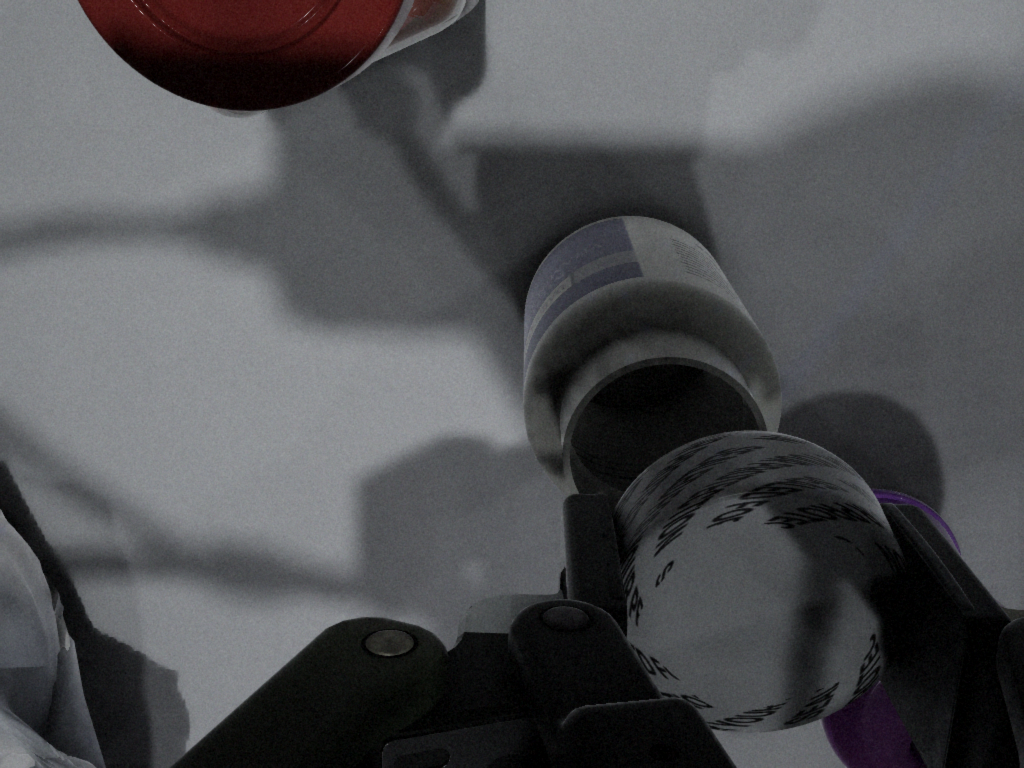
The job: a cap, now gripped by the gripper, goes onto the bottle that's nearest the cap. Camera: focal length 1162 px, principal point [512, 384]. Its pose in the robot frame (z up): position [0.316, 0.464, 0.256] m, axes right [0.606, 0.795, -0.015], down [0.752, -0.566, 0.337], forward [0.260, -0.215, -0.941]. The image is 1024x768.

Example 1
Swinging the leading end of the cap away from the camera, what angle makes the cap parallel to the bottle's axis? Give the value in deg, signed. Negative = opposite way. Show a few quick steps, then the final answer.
If it were straight, the cap would be seen about 29° from end-on
It's seen about 35° from end-on
Its back end leans 35 - 29 = 6° away from the camera, so its leading end points toward the camera
=> 6
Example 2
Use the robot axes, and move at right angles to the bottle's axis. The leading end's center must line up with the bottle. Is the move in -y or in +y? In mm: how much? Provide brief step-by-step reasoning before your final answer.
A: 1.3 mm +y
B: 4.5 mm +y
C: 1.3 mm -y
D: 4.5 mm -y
Move right ≈ -6.5 mm, along [0.31, 0.95, 0.00]
Move away from the camera ≈ -5.5 mm, along [0.95, -0.31, 0.00]
y: -6.5 × 0.95 + -5.5 × -0.31 = -4.5 mm
=> D
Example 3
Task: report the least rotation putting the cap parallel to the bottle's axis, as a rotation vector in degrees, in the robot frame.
[-4, -5, 0]
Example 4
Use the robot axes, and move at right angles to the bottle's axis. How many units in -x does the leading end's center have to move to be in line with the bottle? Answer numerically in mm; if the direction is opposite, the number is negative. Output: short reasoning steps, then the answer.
Move right ≈ -6.5 mm, along [0.31, 0.95, 0.00]
Move away from the camera ≈ -5.5 mm, along [0.95, -0.31, 0.00]
x: -6.5 × 0.31 + -5.5 × 0.95 = -7.2 mm
=> 7.2
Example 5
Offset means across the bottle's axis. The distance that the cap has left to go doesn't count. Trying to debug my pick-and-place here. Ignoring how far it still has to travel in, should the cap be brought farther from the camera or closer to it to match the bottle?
Closer
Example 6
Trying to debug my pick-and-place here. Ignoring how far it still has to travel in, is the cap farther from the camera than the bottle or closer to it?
Farther
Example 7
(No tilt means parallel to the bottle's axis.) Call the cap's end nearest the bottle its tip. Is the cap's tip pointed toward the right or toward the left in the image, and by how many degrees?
Toward the right, 3°
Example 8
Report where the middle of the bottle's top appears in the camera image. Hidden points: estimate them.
[665, 454]
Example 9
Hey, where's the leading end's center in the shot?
[740, 548]
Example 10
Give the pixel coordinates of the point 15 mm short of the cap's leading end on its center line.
[757, 613]
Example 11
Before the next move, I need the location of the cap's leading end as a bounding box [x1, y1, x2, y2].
[603, 427, 880, 657]
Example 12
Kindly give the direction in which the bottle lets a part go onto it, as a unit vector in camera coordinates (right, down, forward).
[0.01, -0.34, 0.94]
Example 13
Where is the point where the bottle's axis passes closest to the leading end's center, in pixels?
[685, 528]
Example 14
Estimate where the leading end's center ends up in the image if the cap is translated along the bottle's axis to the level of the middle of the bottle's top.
[713, 472]
